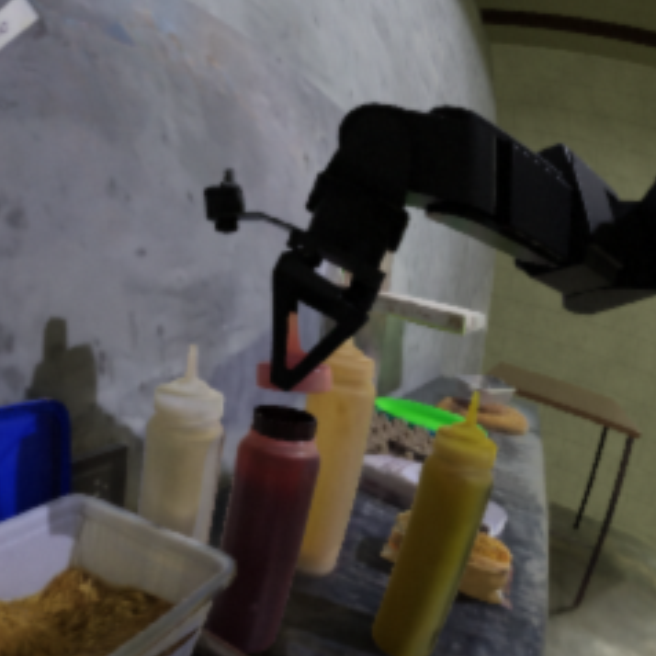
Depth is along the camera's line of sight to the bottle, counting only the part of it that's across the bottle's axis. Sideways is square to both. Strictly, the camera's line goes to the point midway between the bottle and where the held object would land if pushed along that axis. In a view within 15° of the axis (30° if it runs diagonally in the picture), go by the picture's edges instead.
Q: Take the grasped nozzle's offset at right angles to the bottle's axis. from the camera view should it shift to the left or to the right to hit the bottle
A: to the left
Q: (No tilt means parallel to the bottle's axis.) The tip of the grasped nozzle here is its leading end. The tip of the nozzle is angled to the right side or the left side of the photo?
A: It is angled to the right side.
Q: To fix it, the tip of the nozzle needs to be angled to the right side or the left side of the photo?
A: It needs to be angled to the left side.
